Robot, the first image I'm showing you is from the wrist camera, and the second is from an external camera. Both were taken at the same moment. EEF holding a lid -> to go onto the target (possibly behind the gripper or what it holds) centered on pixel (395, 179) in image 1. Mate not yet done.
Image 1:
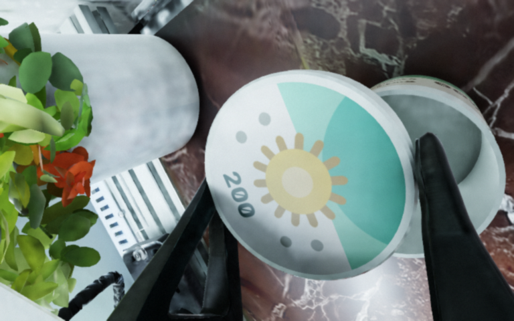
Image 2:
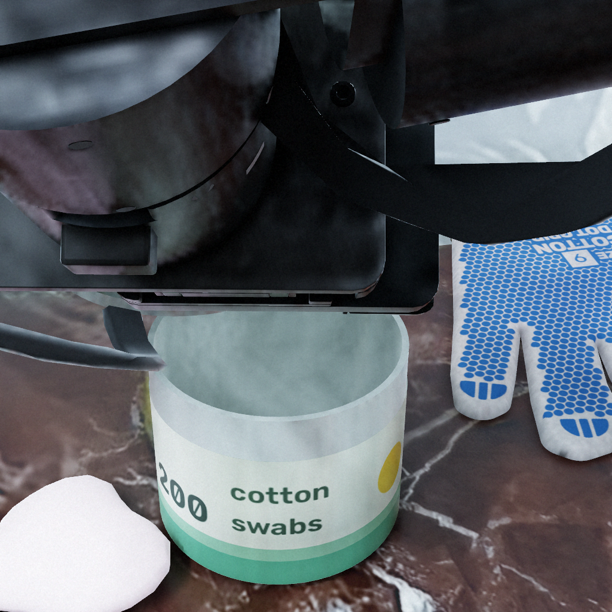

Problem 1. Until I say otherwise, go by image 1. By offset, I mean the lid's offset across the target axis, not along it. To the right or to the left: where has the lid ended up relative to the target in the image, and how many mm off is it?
To the left, 31.7 mm

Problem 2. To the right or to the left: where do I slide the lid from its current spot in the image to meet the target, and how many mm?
To the right, 31.7 mm

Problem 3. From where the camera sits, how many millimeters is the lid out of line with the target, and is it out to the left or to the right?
31.7 mm, to the left

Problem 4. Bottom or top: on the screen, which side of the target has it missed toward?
top

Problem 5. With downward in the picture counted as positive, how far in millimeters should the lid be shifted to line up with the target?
+6.2 mm

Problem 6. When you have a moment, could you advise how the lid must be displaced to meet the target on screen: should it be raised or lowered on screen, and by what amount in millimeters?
Lowered, 6.2 mm
